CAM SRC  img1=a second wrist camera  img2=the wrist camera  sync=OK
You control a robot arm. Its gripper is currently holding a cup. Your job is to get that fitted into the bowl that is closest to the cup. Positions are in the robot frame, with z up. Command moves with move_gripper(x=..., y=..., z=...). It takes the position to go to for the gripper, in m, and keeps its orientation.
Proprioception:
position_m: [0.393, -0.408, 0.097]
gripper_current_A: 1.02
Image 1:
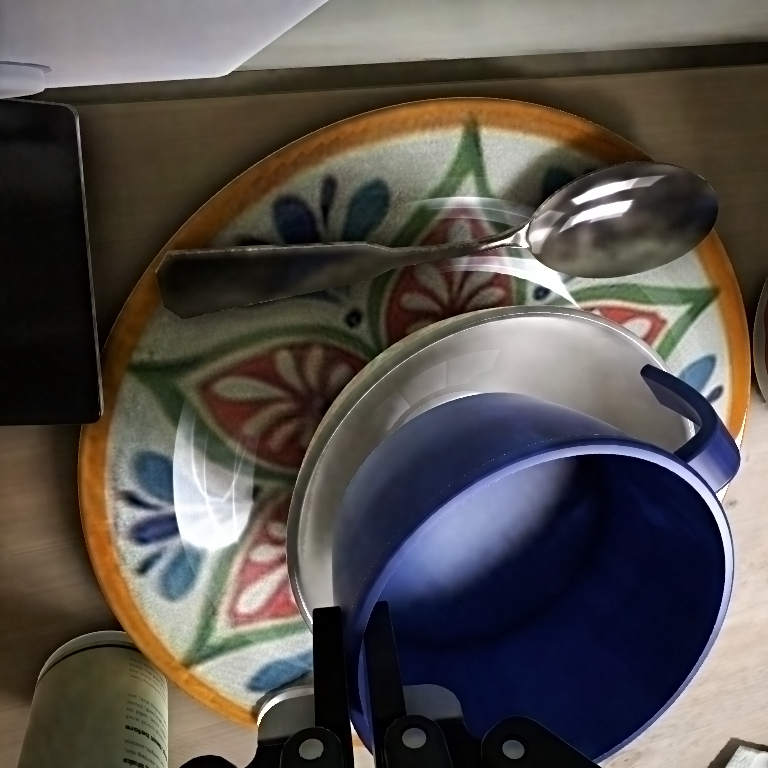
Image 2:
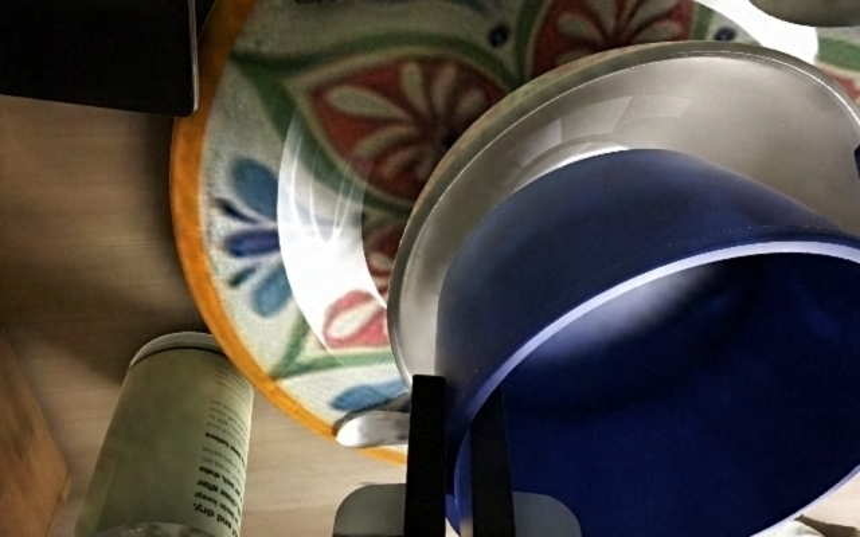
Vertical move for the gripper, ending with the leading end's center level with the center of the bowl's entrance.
move_gripper(x=0.393, y=-0.408, z=0.094)
